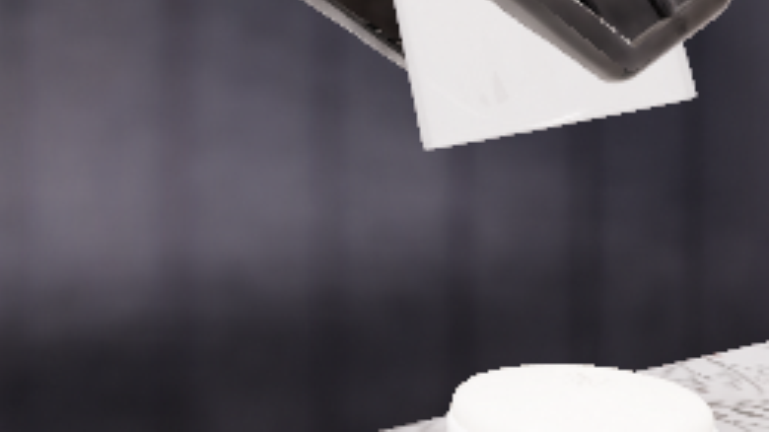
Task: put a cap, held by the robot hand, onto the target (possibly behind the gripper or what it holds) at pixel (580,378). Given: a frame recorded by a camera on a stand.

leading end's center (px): [558, 124]
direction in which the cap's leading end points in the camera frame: [0.18, 0.97, -0.18]
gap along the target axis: 21.4 mm
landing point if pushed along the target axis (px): [559, 347]
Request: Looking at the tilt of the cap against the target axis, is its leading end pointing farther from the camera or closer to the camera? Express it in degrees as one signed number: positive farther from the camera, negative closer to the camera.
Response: -8
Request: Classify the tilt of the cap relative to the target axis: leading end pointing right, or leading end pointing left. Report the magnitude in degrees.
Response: right, 13°
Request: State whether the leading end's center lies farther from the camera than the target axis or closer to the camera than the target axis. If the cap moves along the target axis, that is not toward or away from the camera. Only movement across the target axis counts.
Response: farther
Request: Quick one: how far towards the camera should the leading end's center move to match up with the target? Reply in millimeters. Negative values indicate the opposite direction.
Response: 10.7
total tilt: 15°
